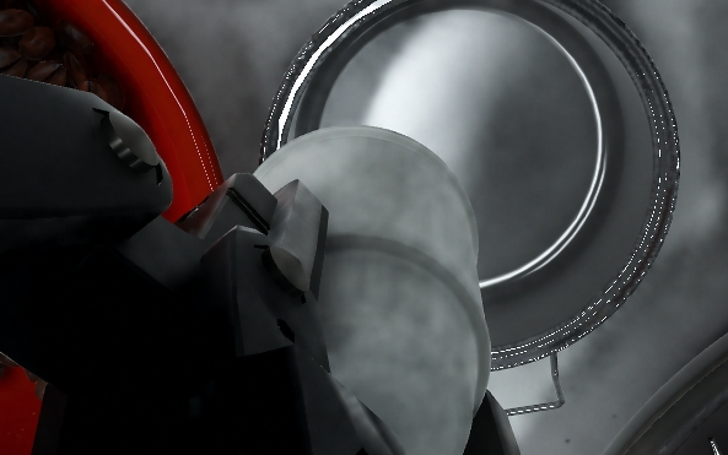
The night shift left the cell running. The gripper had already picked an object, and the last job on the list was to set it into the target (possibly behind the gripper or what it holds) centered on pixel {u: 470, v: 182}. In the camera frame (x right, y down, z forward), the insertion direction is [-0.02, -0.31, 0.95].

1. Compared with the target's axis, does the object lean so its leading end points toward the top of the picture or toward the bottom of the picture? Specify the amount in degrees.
1 degree up

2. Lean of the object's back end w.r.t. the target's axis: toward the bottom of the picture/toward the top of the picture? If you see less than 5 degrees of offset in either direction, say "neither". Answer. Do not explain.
neither

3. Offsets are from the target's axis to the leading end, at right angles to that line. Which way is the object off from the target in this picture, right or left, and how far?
Left, 26.5 mm

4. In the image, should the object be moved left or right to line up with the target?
Right

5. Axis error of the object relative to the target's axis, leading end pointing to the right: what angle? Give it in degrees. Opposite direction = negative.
-1

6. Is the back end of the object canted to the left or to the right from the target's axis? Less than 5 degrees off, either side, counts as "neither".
neither
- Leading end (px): (354, 245)
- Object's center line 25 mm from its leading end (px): (354, 294)
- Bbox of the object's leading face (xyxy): [231, 124, 476, 356]
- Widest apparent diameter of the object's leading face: 246 px
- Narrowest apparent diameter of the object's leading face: 232 px
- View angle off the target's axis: 15 degrees
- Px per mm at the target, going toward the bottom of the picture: 4.1
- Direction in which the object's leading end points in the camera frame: [-0.04, -0.32, 0.95]
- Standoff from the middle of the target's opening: 46.8 mm
